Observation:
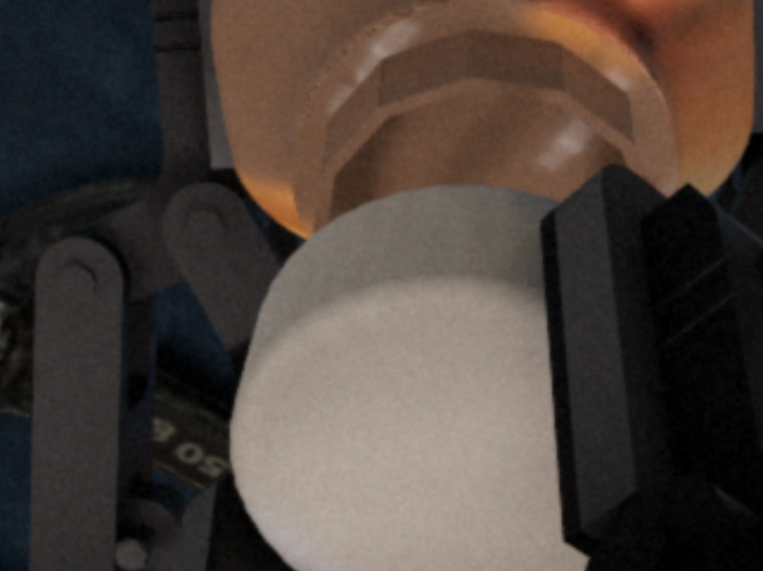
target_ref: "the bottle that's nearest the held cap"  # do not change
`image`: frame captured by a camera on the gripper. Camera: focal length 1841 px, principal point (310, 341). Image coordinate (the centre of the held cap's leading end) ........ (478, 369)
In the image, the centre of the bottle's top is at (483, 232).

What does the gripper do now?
Swing the held cap's back end 4.4 deg right and 2.5 deg towards the camera, pivoting on its leading end. Then slide it straight on.
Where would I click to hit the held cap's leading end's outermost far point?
(478, 532)
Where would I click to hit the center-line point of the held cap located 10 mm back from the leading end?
(469, 441)
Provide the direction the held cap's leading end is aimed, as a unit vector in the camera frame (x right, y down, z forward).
[0.15, -0.61, 0.77]
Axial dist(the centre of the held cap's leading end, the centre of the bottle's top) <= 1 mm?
No
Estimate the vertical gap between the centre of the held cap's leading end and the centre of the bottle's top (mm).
24.1
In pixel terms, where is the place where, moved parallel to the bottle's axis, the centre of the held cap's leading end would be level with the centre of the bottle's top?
(478, 228)
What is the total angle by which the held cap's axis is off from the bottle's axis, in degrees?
5.1
